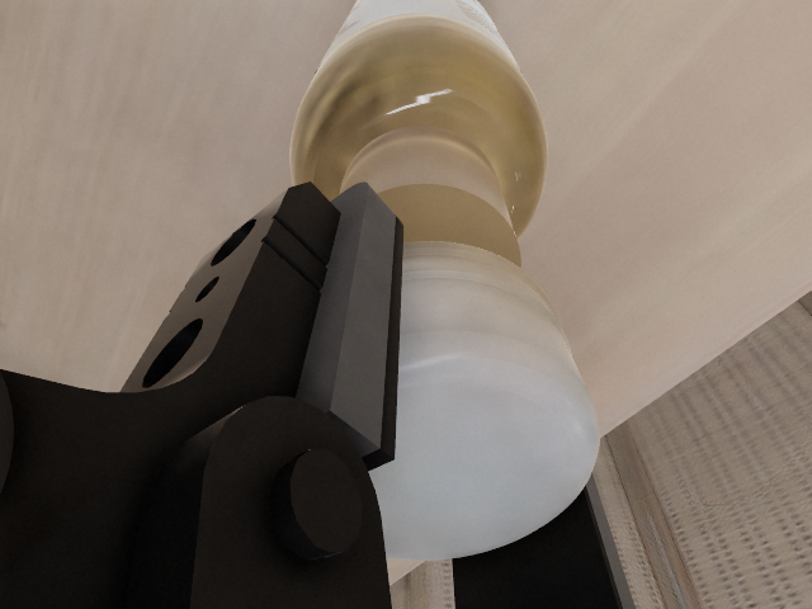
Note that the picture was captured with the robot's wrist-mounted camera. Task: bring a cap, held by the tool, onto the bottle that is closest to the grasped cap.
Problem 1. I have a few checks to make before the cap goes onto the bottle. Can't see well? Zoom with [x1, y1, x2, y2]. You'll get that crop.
[200, 100, 700, 600]
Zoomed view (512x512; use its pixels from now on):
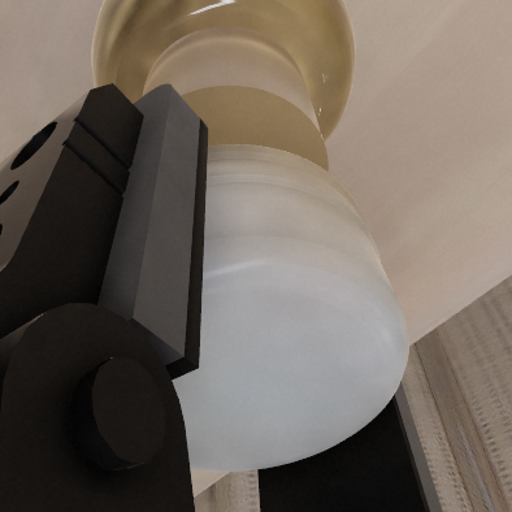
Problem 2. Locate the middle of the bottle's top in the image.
(227, 178)
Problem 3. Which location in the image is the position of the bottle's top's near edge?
(224, 84)
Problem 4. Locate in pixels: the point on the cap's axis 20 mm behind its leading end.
(242, 383)
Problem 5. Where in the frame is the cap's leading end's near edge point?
(222, 143)
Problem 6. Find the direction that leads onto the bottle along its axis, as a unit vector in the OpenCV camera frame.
[0.00, -0.63, 0.78]
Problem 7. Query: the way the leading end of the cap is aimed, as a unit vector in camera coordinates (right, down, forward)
[-0.06, -0.58, 0.82]
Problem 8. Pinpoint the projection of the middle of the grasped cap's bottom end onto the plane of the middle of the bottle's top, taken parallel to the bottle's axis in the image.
(225, 186)
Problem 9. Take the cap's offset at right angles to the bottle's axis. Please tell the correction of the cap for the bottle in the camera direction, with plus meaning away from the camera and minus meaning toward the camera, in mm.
-1.7 mm
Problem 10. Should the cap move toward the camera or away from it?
toward
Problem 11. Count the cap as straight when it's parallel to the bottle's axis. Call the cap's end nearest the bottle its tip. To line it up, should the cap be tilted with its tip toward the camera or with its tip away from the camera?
Tilt it 3.7° with its tip toward the camera.
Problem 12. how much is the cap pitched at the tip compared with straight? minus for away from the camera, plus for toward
-3.7°
